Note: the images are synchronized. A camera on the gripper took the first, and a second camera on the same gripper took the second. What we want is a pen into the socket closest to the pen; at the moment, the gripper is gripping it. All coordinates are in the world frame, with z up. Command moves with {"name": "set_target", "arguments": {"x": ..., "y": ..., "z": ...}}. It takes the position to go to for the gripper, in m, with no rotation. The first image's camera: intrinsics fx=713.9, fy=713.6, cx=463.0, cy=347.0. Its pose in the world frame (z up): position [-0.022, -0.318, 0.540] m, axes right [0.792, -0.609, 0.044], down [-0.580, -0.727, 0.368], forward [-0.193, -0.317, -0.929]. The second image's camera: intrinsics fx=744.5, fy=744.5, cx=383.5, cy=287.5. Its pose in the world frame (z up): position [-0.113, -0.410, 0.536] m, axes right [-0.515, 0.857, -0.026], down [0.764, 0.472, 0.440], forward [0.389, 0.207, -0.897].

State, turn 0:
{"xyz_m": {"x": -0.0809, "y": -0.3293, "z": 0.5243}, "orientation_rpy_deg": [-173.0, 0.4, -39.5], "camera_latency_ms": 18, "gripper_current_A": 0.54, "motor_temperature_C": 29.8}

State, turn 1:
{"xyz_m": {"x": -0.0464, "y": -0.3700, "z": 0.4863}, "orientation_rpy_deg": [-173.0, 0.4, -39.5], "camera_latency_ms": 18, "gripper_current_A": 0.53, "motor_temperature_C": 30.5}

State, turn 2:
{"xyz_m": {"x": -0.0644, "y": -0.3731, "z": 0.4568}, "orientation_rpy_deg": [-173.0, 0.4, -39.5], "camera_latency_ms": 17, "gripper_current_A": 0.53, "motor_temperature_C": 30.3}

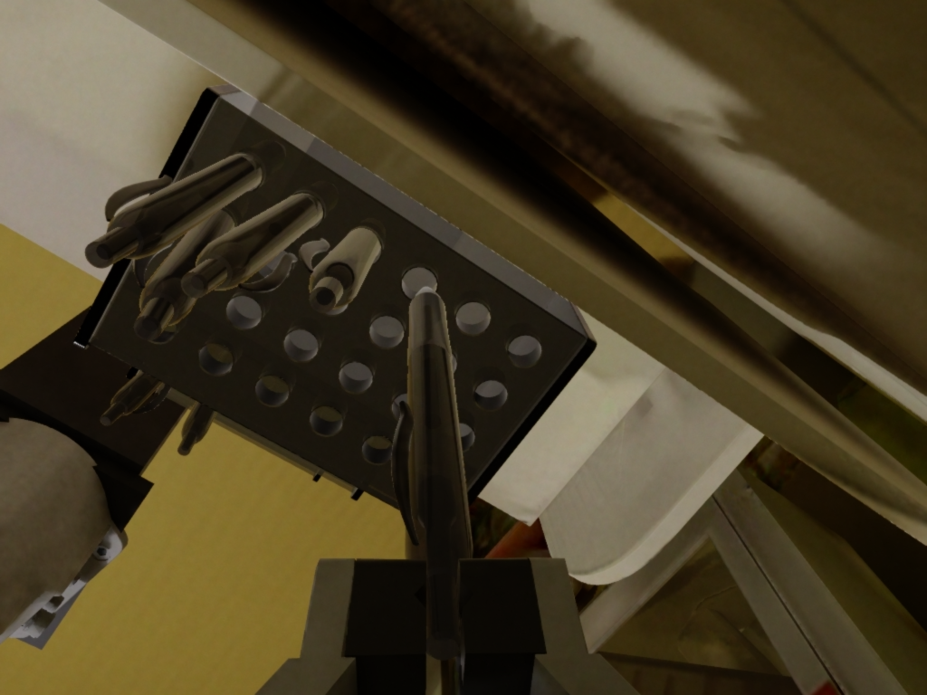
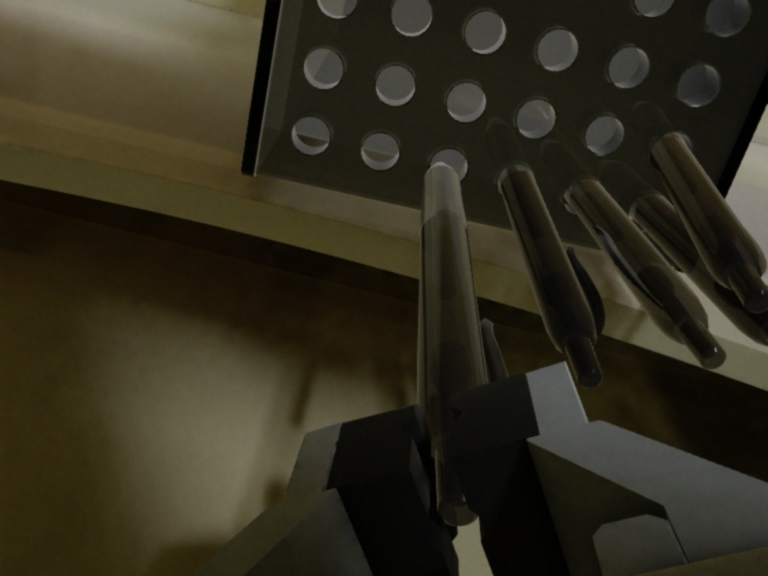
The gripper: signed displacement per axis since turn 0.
{"x": 0.0165, "y": -0.0438, "z": -0.0675}
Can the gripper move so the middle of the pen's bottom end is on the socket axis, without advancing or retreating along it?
{"name": "set_target", "arguments": {"x": -0.0651, "y": -0.3705, "z": 0.4568}}
